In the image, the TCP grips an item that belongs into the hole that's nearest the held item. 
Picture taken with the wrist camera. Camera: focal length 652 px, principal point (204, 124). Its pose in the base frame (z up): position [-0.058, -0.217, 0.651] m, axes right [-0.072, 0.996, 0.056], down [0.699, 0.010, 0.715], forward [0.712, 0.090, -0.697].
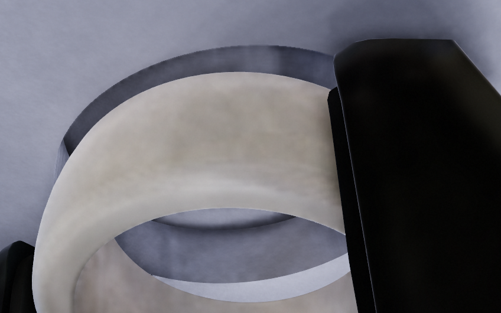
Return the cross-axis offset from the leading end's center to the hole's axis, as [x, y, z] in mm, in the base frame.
[0.0, 0.1, 0.0]

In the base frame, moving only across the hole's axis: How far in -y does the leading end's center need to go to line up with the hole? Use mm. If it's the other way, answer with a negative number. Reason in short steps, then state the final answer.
Move right ≈ 0.1 mm, along [-0.18, 0.98, 0.00]
Move away from the camera ≈ 0.0 mm, along [0.98, 0.18, 0.00]
y: 0.1 × 0.98 + 0.0 × 0.18 = 0.1 mm
Answer: -0.1

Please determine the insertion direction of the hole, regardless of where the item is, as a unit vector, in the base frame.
[0.00, 0.00, -1.00]

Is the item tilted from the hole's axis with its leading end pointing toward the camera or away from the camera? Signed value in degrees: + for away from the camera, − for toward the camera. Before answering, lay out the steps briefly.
Leading end at (241, 214)
10 mm back along its center line: (238, 283)
If it were straight, that would be at (250, 290)
The difference has a component of 7.4 px toward the camera
At about 4.89 px/mm, that's 7.4 / 4.89 = 1.5 mm
Its tail end leans asin(1.5 / 10) = 9° that way, so its leading end points away from the camera
Answer: 9

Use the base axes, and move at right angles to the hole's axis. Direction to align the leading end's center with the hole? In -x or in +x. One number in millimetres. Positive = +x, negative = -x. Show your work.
Move right ≈ 0.1 mm, along [-0.18, 0.98, 0.00]
Move away from the camera ≈ 0.0 mm, along [0.98, 0.18, 0.00]
x: 0.1 × -0.18 + 0.0 × 0.98 = 0.0 mm
Answer: 0.0
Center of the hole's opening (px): (239, 187)
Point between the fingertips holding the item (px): (225, 224)
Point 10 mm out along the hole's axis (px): (247, 259)
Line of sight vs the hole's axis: 52°
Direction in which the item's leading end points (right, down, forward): [0.07, -0.61, 0.79]
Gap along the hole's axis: 3.9 mm
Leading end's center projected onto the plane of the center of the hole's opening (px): (238, 187)
